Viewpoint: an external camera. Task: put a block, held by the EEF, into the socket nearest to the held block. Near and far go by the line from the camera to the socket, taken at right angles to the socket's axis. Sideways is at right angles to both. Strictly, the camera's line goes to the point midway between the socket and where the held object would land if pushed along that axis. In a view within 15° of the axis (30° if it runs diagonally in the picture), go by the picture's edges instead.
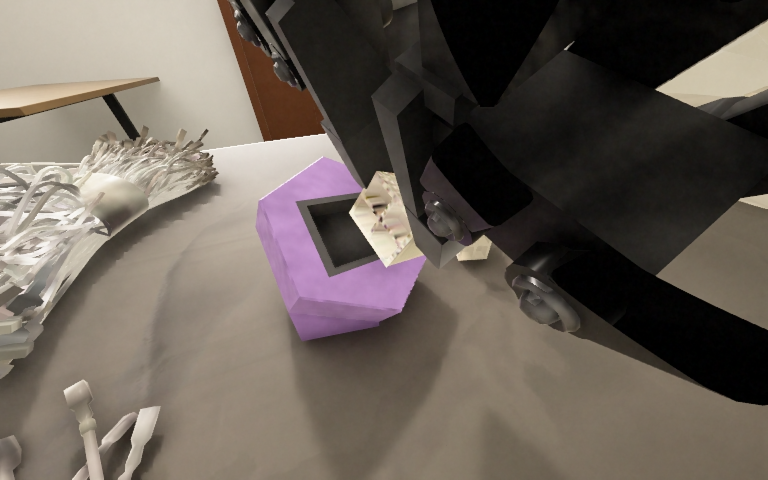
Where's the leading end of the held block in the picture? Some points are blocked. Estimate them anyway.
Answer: (398, 233)
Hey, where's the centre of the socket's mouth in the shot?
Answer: (358, 226)
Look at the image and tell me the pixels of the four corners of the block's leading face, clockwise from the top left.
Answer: (348, 212), (406, 209), (439, 251), (386, 267)
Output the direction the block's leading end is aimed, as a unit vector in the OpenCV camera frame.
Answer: [-0.50, 0.64, 0.58]
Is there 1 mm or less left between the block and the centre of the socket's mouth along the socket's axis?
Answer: no
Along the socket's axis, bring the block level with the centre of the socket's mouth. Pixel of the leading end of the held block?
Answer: (372, 257)
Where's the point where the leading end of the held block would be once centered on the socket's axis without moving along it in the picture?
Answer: (381, 197)
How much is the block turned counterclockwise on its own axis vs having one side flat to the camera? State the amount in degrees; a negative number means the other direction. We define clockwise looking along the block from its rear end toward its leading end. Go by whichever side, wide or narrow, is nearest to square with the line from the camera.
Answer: -25
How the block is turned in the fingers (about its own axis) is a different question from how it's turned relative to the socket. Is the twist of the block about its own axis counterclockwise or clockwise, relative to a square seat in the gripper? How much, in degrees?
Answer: 1° clockwise
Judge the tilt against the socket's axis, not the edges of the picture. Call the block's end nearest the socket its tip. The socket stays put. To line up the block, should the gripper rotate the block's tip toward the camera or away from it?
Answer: Rotate the tip 15° away from the camera.
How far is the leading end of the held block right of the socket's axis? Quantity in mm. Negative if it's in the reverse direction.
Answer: 10.4
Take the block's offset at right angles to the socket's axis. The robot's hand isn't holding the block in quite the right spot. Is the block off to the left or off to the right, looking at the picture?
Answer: It's off to the right.
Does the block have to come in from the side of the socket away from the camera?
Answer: No
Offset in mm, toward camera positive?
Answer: 6.1 mm
